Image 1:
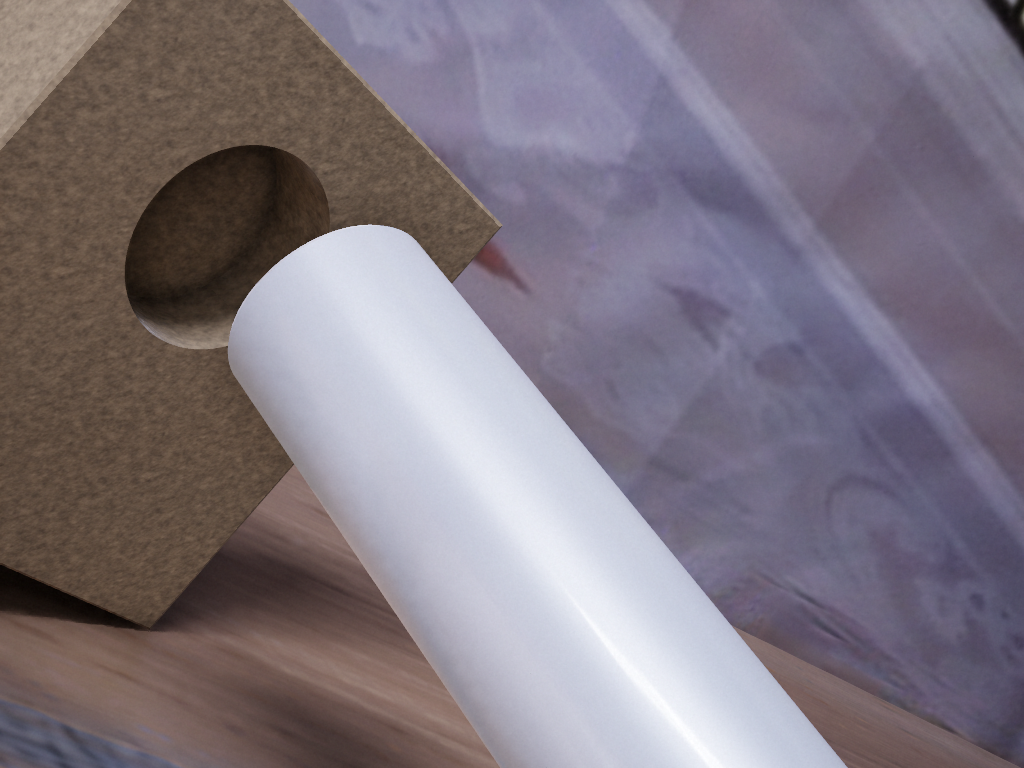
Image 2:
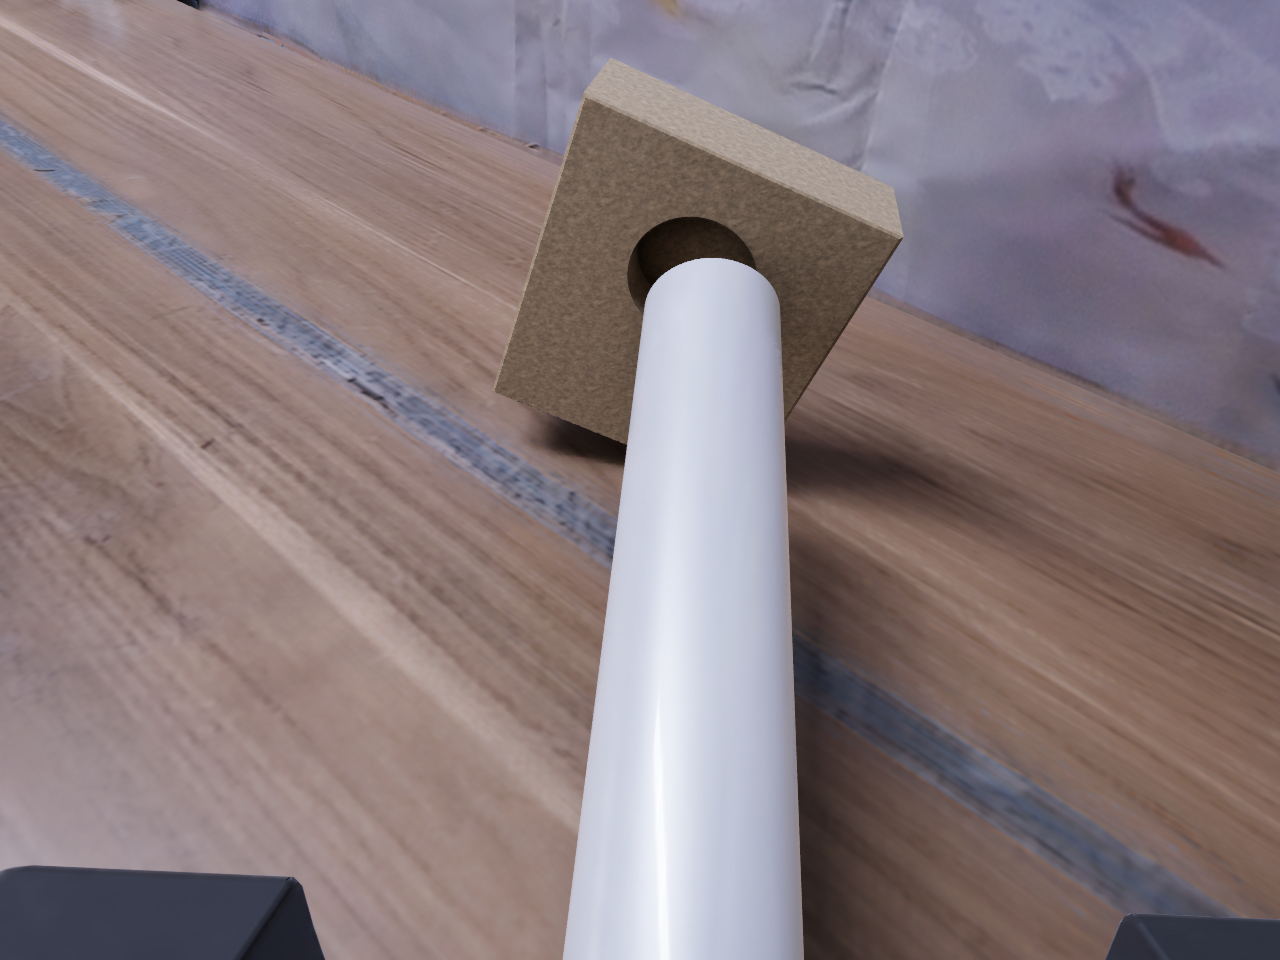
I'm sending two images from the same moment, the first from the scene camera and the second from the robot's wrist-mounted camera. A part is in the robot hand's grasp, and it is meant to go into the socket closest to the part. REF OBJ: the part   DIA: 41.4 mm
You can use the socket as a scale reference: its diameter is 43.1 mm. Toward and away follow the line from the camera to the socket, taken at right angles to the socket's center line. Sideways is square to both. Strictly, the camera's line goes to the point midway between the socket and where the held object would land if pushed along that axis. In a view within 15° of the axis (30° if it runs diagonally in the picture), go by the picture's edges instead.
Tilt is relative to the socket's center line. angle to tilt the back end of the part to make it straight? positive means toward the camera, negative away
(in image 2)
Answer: +10.3°

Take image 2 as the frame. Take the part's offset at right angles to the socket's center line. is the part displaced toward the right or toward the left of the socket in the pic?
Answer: toward the right

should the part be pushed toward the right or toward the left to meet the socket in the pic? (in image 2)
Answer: toward the left

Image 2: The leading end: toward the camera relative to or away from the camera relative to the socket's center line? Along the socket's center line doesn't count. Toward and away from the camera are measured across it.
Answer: toward

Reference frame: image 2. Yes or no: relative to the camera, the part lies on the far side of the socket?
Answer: No
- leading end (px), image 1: (325, 307)
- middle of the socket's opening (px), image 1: (231, 250)
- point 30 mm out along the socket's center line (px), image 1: (313, 328)
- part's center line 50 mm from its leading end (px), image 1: (470, 502)
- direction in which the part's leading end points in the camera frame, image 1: [-0.55, -0.68, 0.50]
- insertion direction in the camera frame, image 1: [-0.60, -0.52, 0.62]
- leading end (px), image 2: (711, 311)
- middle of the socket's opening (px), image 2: (691, 280)
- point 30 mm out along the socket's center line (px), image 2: (680, 325)
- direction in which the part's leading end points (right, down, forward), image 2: [0.08, -0.78, 0.62]
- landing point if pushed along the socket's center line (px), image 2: (717, 280)
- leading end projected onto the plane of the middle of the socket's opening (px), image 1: (268, 254)

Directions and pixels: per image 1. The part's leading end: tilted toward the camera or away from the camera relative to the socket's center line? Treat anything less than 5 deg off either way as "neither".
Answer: toward
